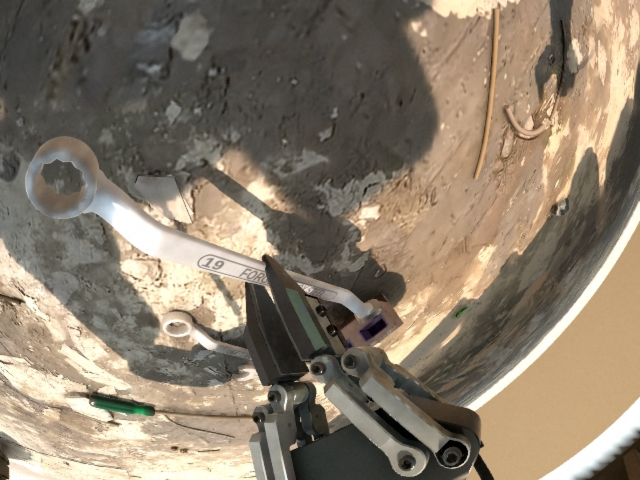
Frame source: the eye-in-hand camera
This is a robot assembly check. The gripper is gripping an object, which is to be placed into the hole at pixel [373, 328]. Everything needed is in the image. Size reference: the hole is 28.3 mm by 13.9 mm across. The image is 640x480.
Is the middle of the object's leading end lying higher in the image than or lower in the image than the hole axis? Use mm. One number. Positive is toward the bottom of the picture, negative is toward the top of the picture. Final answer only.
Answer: -16.9
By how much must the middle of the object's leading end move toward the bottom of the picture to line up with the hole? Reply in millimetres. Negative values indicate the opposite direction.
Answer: 16.9
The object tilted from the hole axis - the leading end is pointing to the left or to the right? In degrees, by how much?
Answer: 2.7° right
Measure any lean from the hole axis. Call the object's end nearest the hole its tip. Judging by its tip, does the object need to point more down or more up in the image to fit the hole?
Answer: up
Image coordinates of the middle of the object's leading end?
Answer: (372, 312)
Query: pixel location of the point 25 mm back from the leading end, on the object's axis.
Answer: (363, 310)
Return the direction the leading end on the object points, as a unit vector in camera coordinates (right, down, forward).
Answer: [0.49, 0.29, 0.82]
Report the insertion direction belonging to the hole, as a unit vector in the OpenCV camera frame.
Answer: [0.44, 0.25, 0.86]
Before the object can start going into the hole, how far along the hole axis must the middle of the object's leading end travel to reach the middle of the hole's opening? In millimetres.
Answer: Hard to tell from this far: roughly 10 to 41 mm. A closer look would help.
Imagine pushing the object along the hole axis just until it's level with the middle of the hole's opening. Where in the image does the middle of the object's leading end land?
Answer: (379, 312)
